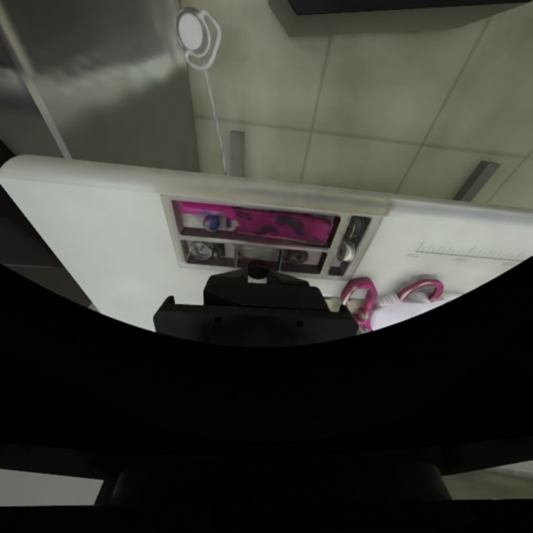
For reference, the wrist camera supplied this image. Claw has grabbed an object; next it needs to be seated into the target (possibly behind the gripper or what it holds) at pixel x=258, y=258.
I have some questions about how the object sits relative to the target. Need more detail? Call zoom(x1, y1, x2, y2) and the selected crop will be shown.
zoom(210, 210, 310, 310)
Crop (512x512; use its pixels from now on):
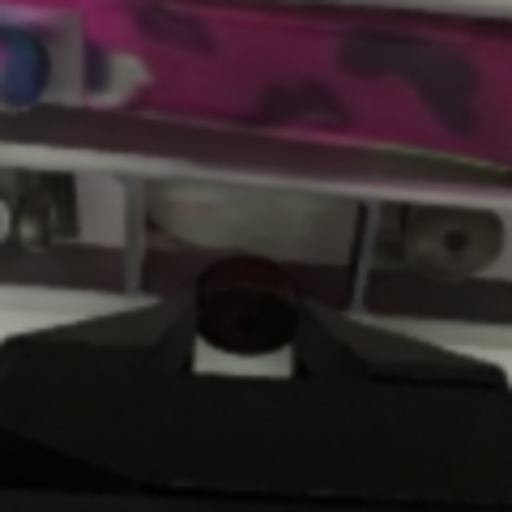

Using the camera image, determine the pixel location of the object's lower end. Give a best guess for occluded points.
[248, 290]

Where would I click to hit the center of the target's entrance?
[248, 248]

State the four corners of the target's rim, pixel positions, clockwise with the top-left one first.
[134, 177], [372, 198], [350, 313], [135, 295]

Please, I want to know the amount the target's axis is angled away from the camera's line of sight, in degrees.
39

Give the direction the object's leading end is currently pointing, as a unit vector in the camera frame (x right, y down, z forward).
[0.01, -0.73, 0.68]

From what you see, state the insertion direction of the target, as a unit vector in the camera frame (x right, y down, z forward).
[0.01, -0.66, 0.75]

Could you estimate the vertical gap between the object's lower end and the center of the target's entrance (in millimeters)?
3.6

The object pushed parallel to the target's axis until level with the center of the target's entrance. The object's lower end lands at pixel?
[249, 279]

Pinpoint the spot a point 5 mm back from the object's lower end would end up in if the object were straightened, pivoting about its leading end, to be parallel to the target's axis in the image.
[247, 307]

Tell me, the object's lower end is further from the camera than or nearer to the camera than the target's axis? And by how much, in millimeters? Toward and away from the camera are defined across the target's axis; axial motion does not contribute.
7.7 mm further

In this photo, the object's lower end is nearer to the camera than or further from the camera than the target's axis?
Further

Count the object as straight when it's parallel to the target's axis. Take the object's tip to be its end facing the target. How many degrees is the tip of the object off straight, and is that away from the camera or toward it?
6°, toward the camera

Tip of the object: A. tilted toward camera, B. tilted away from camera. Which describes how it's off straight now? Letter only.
A

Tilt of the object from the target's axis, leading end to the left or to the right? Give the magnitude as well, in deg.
0°
